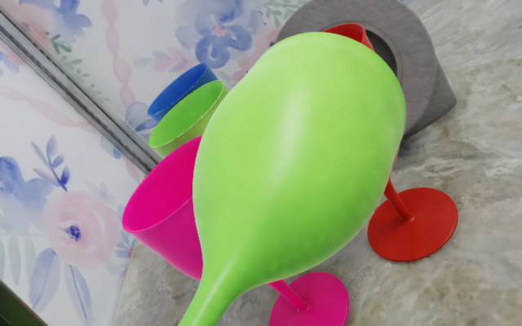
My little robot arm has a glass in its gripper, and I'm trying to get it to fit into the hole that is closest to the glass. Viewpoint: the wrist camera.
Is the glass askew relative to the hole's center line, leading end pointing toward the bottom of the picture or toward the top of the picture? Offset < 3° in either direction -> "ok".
up
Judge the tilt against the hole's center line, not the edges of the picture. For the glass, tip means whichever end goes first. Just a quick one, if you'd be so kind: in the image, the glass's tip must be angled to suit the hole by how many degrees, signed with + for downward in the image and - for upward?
+14.3°
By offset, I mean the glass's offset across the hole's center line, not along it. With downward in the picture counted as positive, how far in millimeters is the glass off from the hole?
-4.8 mm
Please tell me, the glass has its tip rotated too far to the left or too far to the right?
Too far to the right.
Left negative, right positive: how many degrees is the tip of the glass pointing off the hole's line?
5.7°
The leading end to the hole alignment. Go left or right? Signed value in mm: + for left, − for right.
+1.9
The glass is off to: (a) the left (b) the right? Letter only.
b
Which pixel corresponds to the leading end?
(320, 113)
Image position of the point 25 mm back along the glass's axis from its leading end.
(306, 137)
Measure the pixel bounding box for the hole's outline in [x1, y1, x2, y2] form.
[301, 26, 397, 122]
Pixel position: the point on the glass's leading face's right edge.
(406, 123)
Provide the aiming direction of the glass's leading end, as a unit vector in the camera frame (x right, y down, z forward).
[0.37, -0.54, 0.76]
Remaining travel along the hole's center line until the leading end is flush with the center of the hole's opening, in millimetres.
Hard to tell from nearly end-on: probably 162 to 201 mm. A side view would settle it.
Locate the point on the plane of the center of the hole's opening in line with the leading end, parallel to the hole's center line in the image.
(350, 70)
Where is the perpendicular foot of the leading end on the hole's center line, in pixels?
(316, 122)
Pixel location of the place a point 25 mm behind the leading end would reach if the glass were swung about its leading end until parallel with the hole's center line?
(312, 125)
